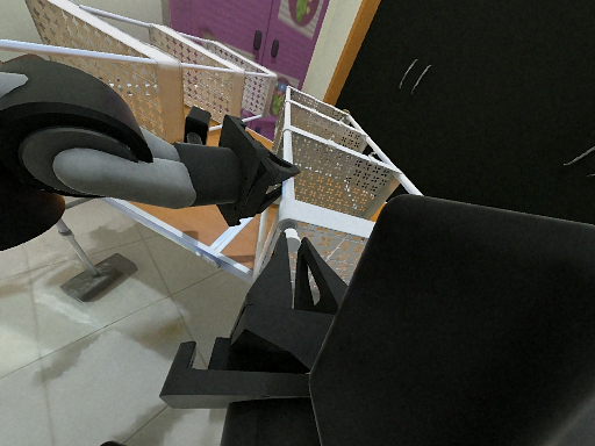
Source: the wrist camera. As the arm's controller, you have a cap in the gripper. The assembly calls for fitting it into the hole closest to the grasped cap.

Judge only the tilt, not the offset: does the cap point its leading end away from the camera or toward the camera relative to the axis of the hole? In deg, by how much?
away, 7 deg
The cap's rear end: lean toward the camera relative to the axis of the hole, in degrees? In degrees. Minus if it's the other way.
7
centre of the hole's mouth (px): [288, 226]
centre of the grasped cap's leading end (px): [290, 233]
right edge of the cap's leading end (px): [297, 233]
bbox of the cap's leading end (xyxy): [283, 227, 296, 238]
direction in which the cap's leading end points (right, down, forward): [-0.05, -0.60, 0.80]
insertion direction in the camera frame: [-0.04, -0.70, 0.72]
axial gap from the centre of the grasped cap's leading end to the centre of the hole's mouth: 8.5 mm
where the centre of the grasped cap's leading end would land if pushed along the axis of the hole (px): [290, 226]
